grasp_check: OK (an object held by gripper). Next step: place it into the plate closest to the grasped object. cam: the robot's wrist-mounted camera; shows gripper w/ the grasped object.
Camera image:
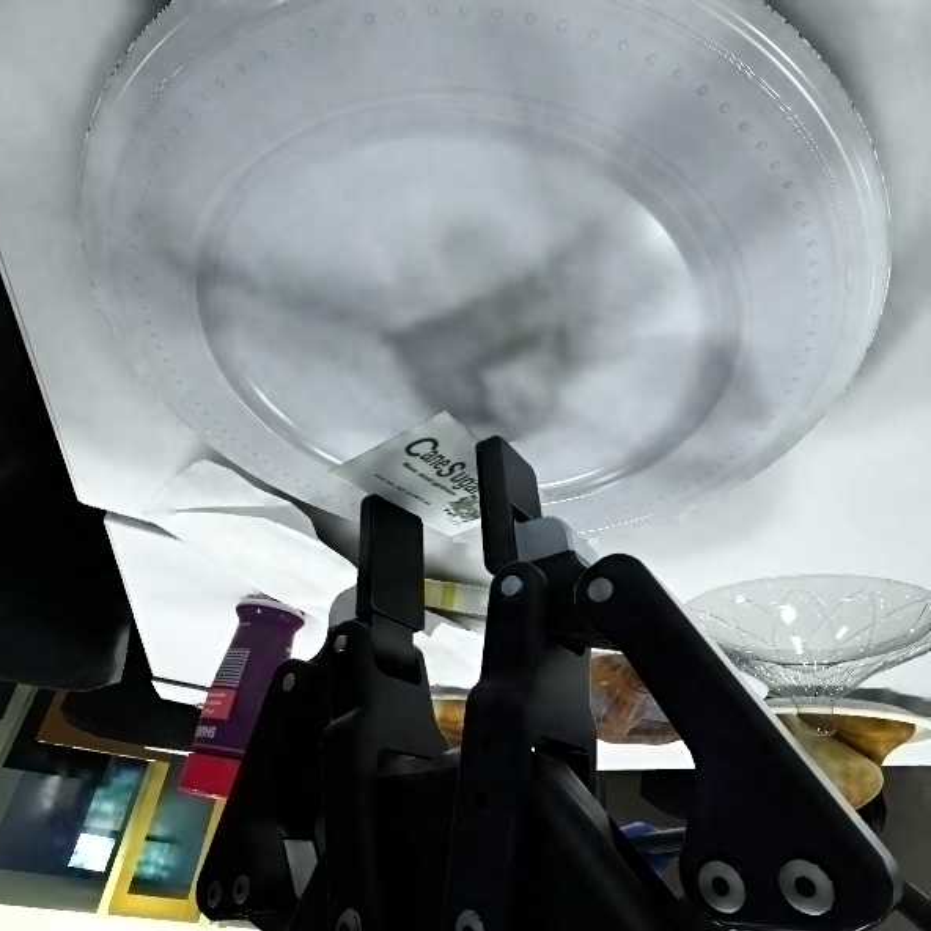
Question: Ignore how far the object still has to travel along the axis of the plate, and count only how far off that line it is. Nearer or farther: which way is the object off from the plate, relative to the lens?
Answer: Farther
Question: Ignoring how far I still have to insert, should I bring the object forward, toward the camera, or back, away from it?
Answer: I should bring it forward.
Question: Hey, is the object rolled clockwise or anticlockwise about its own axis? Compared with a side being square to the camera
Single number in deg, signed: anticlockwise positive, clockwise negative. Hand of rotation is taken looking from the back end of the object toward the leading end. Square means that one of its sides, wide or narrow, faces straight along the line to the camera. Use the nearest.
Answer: 32
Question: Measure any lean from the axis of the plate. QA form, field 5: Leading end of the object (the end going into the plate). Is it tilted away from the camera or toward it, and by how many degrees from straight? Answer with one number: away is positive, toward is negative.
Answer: 2°
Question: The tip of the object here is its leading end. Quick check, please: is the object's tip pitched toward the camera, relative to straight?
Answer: No
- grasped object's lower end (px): [446, 483]
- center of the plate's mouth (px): [453, 394]
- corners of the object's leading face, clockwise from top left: [327, 470], [441, 406], [550, 495], [449, 537]
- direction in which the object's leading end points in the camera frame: [-0.09, -0.86, 0.50]
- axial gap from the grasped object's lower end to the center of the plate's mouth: 0.0187 m
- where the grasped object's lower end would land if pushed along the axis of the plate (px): [453, 431]
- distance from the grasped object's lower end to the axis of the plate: 0.0165 m
